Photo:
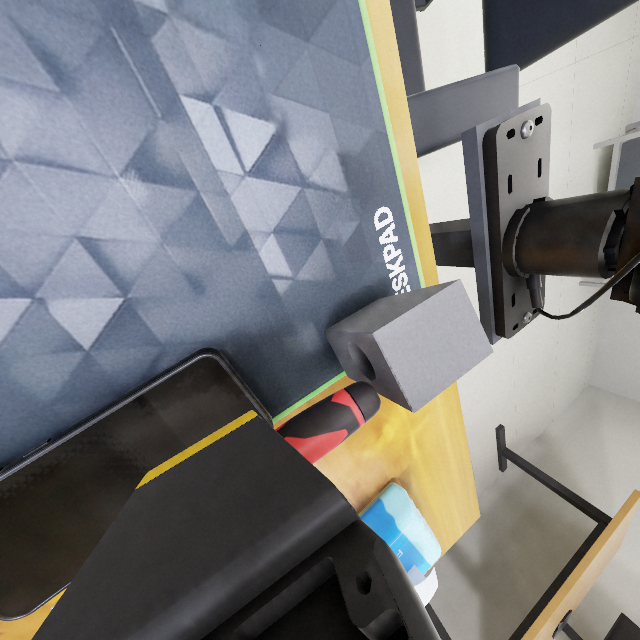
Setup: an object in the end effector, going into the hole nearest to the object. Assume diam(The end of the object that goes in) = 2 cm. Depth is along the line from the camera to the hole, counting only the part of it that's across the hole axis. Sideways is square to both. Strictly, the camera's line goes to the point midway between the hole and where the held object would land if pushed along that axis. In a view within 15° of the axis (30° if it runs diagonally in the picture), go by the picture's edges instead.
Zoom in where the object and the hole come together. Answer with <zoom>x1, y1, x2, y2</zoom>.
<zoom>260, 260, 490, 490</zoom>
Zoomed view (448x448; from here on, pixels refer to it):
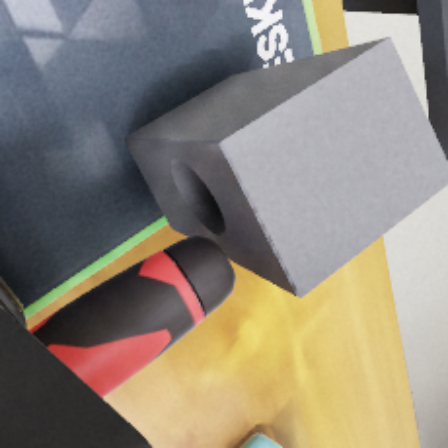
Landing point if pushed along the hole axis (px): (240, 243)
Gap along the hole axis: 0.0052 m
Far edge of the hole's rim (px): (187, 206)
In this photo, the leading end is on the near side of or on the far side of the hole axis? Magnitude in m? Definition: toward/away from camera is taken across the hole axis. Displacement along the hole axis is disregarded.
Near side, 0.0079 m
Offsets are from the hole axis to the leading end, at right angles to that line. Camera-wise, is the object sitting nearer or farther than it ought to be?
nearer
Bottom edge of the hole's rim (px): (222, 235)
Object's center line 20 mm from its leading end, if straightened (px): (156, 302)
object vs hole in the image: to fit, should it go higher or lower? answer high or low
high
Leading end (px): (224, 255)
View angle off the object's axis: 74°
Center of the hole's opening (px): (196, 197)
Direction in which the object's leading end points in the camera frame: [0.86, -0.46, 0.23]
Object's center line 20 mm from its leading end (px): (155, 301)
